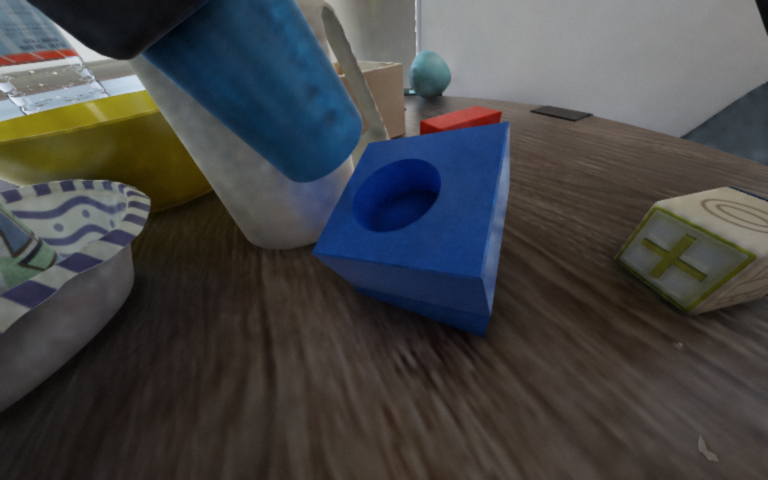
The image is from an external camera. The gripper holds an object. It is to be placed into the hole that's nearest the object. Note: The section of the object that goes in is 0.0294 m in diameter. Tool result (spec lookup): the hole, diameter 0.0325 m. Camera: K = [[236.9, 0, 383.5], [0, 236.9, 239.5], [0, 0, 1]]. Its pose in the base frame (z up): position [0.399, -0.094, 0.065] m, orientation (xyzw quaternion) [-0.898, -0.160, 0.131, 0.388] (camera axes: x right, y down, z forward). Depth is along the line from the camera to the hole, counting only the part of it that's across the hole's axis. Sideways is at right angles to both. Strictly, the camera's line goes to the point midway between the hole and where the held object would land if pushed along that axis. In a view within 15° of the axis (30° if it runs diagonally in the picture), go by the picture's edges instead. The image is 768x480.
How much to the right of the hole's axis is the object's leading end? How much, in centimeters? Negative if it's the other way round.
-1.12
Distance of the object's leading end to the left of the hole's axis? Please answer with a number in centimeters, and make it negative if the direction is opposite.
1.12
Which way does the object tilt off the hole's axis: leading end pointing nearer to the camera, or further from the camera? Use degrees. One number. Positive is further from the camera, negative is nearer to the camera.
8
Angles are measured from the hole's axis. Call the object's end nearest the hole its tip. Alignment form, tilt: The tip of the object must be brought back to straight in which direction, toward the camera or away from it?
The tip must be brought back 8° toward the camera.
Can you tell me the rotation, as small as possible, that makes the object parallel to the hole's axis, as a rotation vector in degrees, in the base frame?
[-8, -2, -2]
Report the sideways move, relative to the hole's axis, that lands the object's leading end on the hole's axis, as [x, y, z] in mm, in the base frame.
[15.7, -1.1, 2.8]
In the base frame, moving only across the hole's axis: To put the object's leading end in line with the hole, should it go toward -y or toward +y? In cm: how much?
0.11 cm -y
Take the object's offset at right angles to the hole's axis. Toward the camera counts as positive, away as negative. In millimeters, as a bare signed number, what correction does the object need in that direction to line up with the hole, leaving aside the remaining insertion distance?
11.4
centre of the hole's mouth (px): [393, 192]
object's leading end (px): [321, 144]
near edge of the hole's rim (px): [414, 221]
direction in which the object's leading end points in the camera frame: [0.40, 0.39, 0.83]
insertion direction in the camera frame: [0.40, 0.52, 0.75]
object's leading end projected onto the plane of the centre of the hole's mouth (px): [356, 192]
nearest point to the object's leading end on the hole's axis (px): [363, 137]
